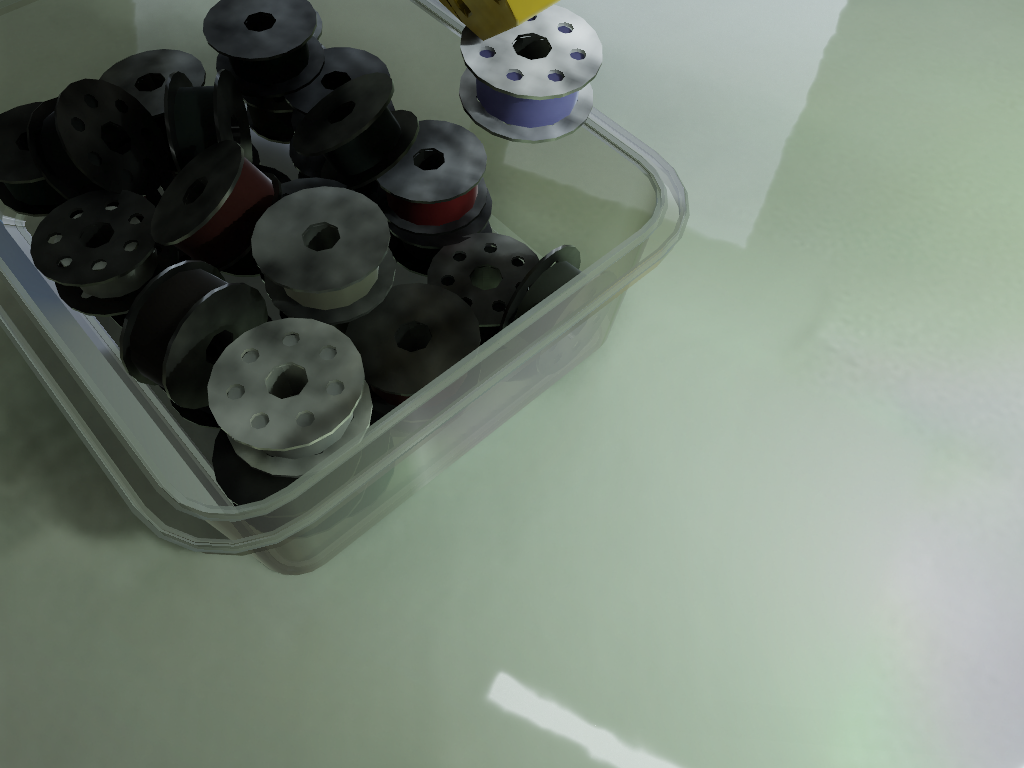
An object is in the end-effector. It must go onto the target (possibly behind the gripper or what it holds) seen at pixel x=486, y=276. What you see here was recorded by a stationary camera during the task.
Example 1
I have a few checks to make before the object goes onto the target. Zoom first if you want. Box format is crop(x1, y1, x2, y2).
crop(260, 0, 770, 510)
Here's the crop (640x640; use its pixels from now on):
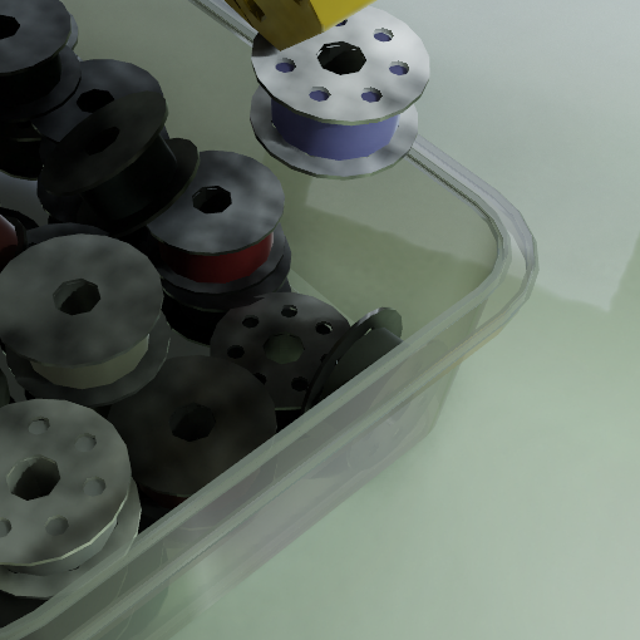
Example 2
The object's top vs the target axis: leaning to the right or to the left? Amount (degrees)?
3° right
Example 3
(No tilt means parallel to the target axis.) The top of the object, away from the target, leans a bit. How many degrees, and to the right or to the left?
3° to the right
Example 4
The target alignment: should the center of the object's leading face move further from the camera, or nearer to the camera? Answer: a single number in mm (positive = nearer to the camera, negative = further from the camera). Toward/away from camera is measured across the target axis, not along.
13
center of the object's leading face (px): (334,118)
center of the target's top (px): (283,347)
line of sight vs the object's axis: 49°
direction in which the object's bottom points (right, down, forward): [-0.08, 0.48, 0.87]
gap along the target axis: 28 mm
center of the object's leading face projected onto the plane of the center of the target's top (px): (327,277)
